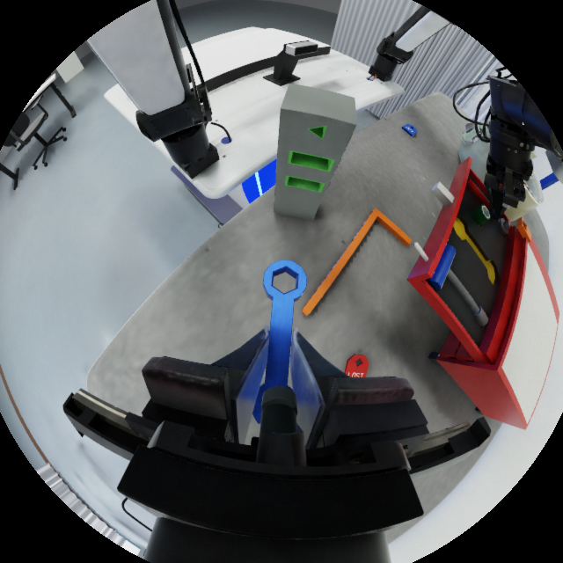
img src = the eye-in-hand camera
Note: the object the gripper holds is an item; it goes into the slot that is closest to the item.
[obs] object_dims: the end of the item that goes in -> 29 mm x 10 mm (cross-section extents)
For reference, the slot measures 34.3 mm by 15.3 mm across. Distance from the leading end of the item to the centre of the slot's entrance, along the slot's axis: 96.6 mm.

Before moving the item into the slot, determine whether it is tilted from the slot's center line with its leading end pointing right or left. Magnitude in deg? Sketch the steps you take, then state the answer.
Leading end at (286, 262)
50 mm back along its center line: (280, 334)
If it were straight, that would be at (274, 333)
The difference has a component of 6.3 px right
At about 1.51 px/mm, that's 6.3 / 1.51 = 4.2 mm
Its rear end leans asin(4.2 / 50) = 5° that way, so its leading end points left
=> 5° left

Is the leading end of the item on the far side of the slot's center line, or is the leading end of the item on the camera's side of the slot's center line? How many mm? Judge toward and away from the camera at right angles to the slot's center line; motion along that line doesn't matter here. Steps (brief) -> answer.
Leading end at (286, 262), slot at (310, 161)
Gap along the axis ≈ 96.6 mm
Pushed straight in, it lands at (304, 160)
Its miss has a component of 0.1 px away from the camera
Scale that way ≈ 0.73 px/mm
Offset = 0.1 / 0.73 = 0.1 mm
=> 0.1 mm to the far side

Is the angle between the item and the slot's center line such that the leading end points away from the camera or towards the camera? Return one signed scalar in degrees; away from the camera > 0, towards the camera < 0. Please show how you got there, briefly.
If it were straight, the item would be seen about 75° from end-on
It's seen about 66° from end-on
Its rear end leans 75 - 66 = 9° towards the camera, so its leading end points away from the camera
=> 9
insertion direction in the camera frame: [0.17, -0.97, 0.17]
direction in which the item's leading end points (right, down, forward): [0.09, -0.94, 0.33]
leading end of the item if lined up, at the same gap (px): (294, 264)
